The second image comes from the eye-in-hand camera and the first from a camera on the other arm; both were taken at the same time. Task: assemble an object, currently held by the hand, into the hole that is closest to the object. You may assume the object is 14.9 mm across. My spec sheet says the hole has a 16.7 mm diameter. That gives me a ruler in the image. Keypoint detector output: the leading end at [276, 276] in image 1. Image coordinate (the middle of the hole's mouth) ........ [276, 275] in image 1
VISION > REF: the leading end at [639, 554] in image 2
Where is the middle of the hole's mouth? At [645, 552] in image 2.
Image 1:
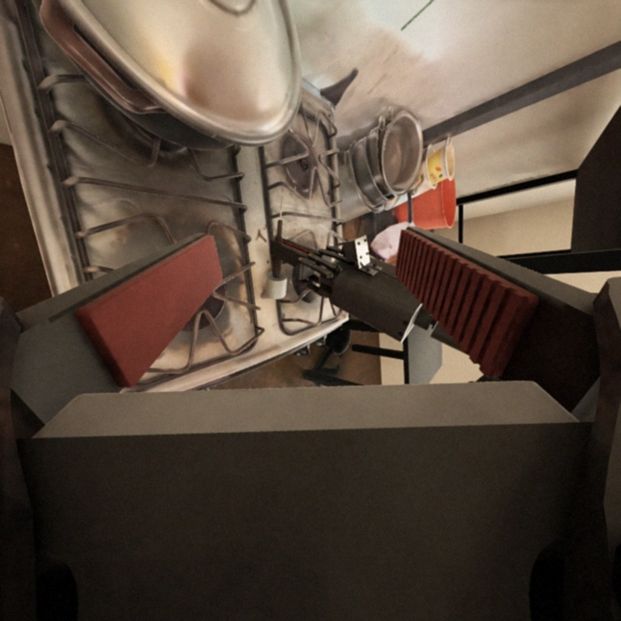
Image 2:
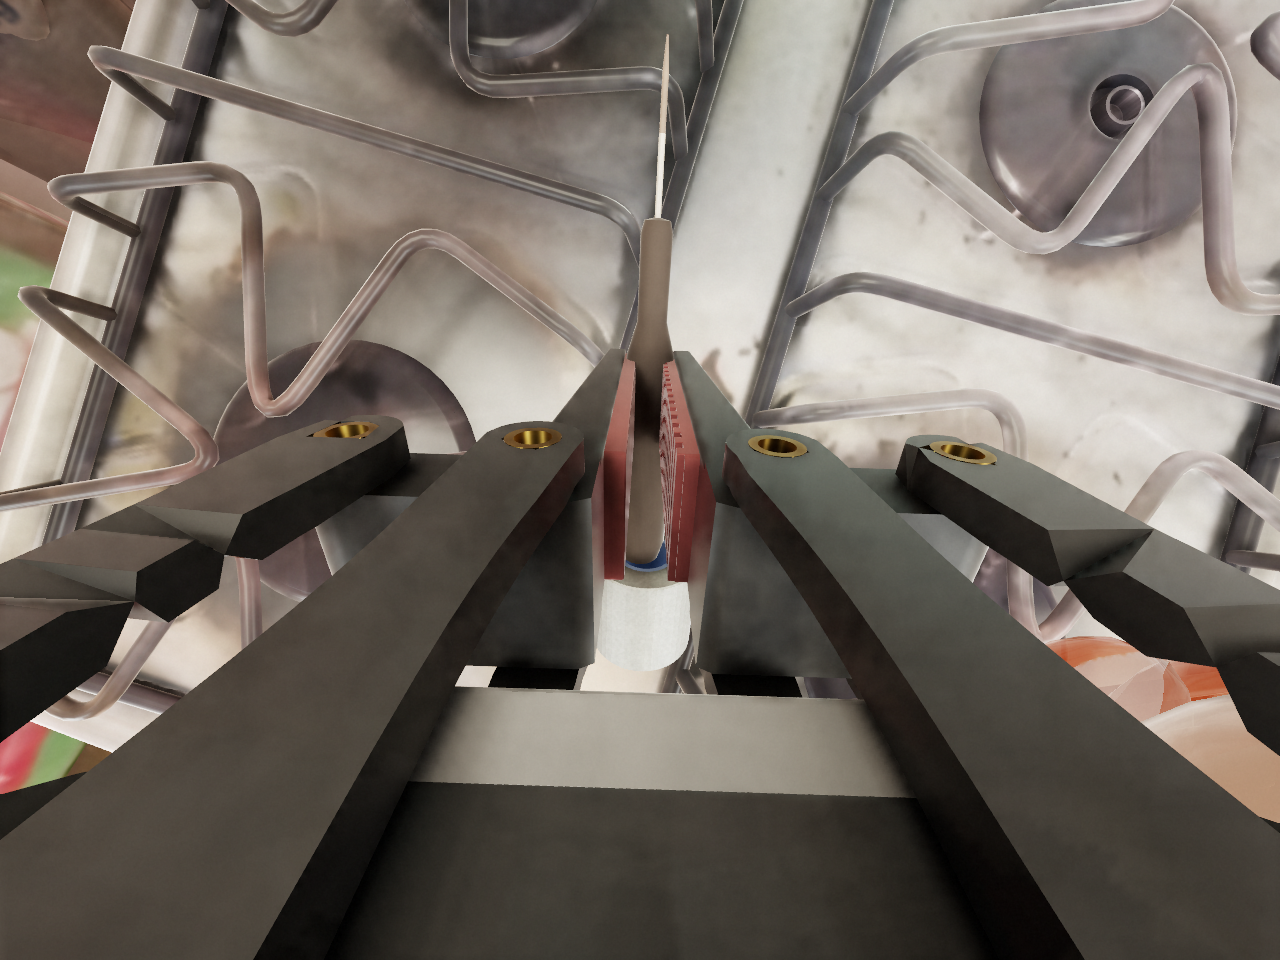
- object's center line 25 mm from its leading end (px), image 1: [277, 263]
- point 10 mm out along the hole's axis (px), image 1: [276, 270]
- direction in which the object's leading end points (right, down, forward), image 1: [-0.15, 0.78, 0.61]
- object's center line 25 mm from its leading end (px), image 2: [643, 488]
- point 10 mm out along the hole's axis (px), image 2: [647, 527]
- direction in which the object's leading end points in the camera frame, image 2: [-0.04, 0.87, 0.49]
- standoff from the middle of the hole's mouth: 0 mm
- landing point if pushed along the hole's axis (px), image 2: [639, 555]
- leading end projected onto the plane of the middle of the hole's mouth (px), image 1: [276, 276]
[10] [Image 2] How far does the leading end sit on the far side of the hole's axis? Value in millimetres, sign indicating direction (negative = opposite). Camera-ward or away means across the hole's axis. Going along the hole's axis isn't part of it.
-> -2
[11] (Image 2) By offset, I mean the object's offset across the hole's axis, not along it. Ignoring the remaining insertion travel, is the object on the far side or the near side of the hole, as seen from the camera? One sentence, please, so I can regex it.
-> It is on the near side.
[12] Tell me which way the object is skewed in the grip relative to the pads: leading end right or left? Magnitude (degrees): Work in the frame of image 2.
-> 0.8° left
